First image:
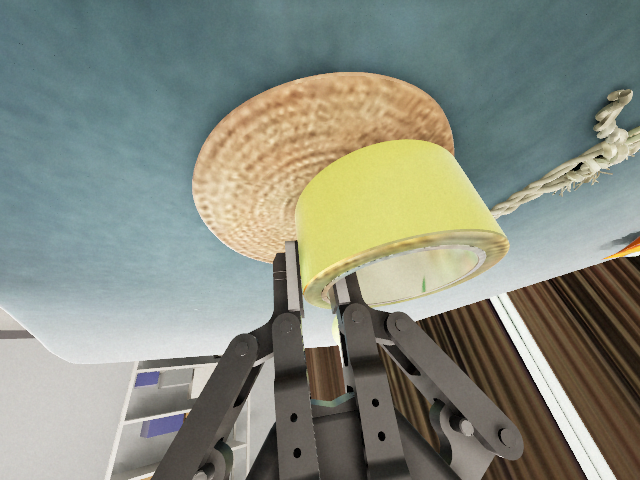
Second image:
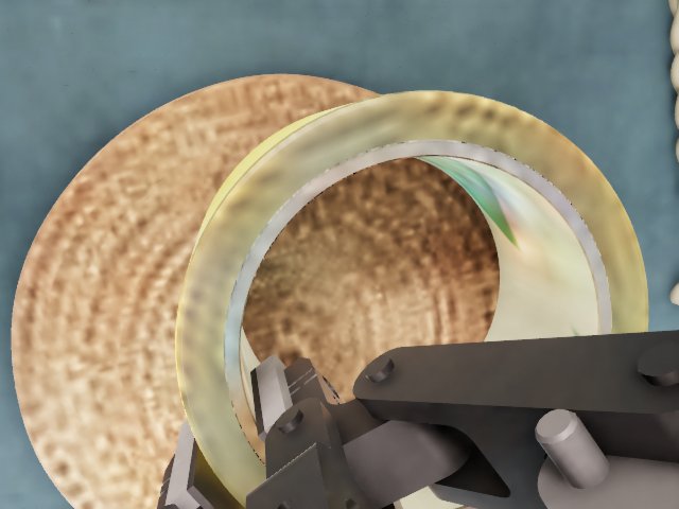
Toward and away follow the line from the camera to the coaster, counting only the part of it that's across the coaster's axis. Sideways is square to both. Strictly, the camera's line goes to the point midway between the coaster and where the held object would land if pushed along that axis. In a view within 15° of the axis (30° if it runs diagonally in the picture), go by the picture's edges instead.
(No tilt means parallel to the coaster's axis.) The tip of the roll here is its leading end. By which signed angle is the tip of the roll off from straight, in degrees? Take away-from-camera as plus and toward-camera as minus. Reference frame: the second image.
-2°
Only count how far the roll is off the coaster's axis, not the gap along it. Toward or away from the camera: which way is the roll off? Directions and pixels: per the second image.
Toward the camera
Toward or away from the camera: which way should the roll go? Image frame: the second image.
Away from the camera
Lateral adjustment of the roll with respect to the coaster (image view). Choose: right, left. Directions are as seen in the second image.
Left
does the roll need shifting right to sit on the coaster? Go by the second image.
no
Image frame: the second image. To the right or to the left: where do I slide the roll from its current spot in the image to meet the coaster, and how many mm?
To the left, 26.6 mm
